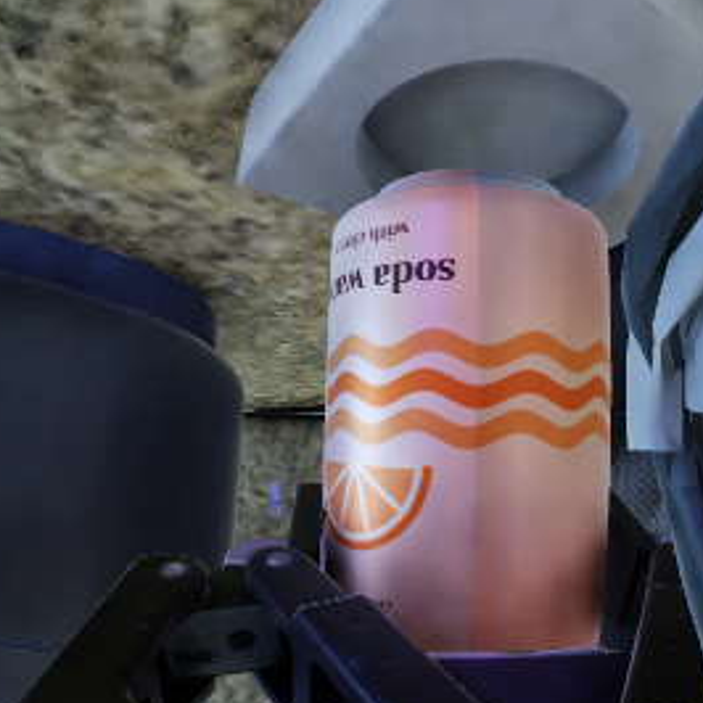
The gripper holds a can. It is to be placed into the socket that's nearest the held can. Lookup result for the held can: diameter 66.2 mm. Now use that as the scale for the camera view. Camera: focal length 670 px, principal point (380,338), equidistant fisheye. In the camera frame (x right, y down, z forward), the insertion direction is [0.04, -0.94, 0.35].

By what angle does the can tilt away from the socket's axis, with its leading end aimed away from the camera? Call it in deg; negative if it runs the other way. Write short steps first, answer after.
If it were straight, the can would be seen about 58° from end-on
It's seen about 71° from end-on
Its tail end leans 71 - 58 = 13° away from the camera, so its leading end points toward the camera
Answer: -13
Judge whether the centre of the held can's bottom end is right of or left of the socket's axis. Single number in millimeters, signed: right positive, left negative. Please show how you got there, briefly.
Leading end at (469,202), socket at (497,158)
Gap along the axis ≈ 10.2 mm
Pushed straight in, it lands at (468,168)
Its miss has a component of 29.4 px left
Scale that way ≈ 3.98 px/mm
Offset = 29.4 / 3.98 = 7.4 mm
Answer: -7.4
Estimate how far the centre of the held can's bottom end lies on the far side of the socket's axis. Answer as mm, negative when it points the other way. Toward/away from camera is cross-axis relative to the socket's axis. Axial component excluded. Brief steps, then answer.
Leading end at (469,202), socket at (497,158)
Gap along the axis ≈ 10.2 mm
Pushed straight in, it lands at (468,168)
Its miss has a component of 9.2 px away from the camera
Scale that way ≈ 2.29 px/mm
Offset = 9.2 / 2.29 = 4.0 mm
Answer: 4.0
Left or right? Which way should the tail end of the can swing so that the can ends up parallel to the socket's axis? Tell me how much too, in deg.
Right, 1 degree
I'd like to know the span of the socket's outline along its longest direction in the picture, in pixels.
285 px
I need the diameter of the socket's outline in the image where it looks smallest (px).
169 px
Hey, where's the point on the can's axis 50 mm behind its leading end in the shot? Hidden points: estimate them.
(468,407)
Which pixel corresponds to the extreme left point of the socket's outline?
(356,164)
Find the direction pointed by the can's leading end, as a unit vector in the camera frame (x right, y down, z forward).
[0.03, -0.99, 0.13]
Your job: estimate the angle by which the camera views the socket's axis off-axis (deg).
54 degrees
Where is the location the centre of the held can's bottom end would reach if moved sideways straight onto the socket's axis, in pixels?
(499,192)
